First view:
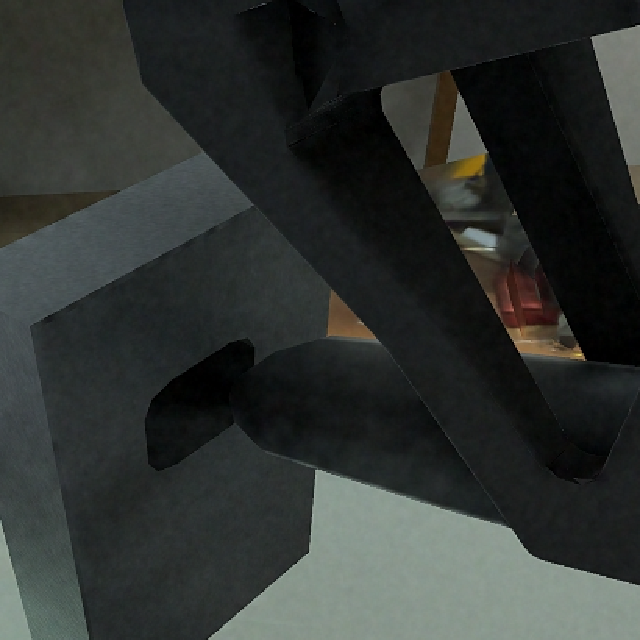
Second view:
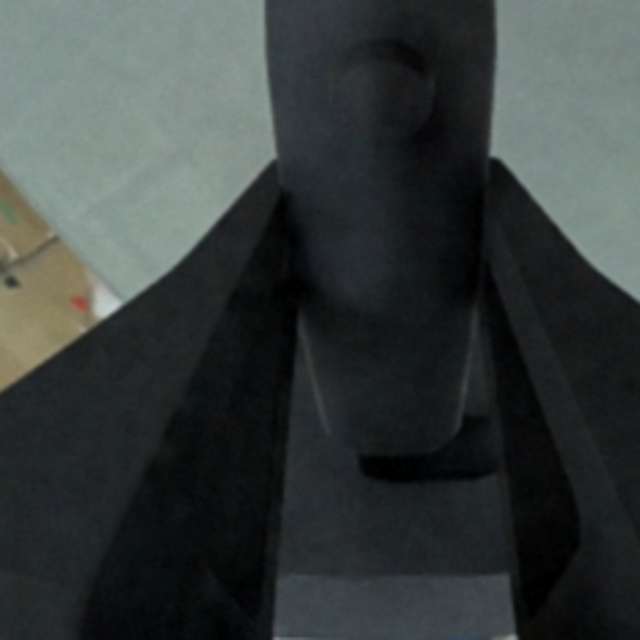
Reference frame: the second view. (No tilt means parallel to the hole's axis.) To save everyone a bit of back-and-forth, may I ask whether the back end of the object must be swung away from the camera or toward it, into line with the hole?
Away

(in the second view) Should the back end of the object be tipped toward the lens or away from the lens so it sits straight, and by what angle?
Away from the lens, 14°

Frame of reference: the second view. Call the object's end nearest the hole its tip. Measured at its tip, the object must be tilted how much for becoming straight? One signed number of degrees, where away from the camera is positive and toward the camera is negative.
-14°

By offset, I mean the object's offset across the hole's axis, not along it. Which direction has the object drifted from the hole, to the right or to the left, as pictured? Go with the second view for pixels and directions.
It has drifted to the left.

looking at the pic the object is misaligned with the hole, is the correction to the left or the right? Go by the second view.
to the right

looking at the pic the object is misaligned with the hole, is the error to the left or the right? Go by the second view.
to the left

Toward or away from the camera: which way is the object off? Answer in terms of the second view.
Toward the camera
